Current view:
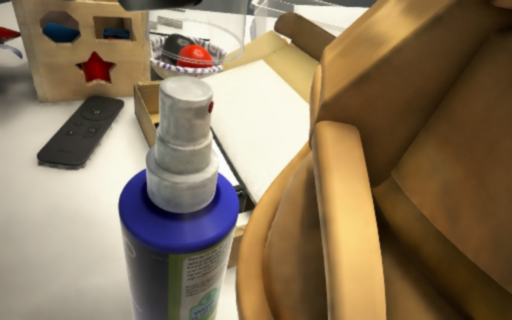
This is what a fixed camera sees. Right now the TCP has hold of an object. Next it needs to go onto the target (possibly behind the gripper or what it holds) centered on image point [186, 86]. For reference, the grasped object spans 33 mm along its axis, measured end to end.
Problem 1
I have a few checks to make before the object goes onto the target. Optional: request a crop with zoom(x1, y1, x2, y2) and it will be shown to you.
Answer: zoom(110, 0, 300, 190)
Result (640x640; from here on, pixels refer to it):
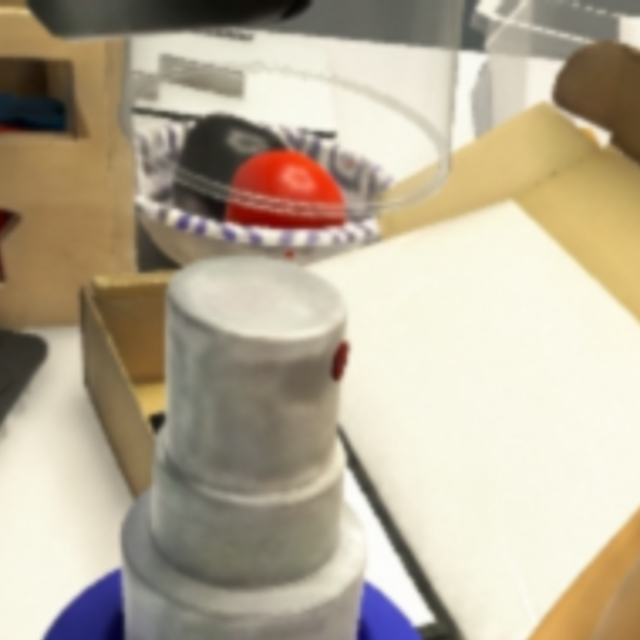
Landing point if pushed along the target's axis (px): [278, 319]
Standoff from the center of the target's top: 17.1 mm
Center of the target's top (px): [259, 292]
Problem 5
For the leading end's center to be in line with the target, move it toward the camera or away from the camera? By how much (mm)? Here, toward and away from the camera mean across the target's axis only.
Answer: Away, 5.0 mm
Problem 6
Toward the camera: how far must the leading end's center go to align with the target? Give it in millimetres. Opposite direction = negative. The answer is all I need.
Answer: -5.0
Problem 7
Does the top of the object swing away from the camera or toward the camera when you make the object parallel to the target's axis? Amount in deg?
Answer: Away, 5°
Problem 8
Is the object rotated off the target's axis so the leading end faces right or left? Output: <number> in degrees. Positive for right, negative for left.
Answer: -1
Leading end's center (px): [290, 137]
